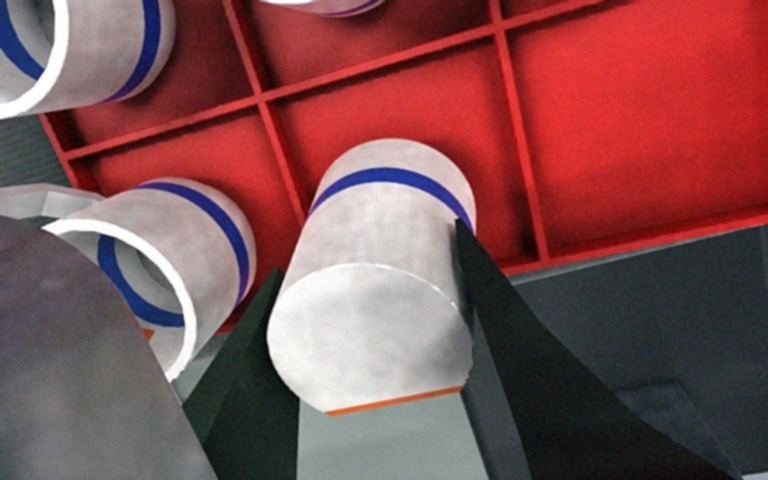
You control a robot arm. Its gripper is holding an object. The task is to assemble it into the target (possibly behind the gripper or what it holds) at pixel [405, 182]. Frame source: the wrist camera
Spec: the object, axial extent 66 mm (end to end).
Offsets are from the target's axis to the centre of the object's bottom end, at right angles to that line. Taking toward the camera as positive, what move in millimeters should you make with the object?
9 mm
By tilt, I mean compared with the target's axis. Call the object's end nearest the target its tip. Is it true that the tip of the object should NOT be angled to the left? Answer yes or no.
yes
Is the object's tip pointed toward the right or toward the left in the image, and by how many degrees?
Toward the left, 3.7°
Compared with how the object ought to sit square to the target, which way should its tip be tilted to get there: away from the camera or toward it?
Away from the camera
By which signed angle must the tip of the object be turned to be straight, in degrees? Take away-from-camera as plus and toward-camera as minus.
+7.7°
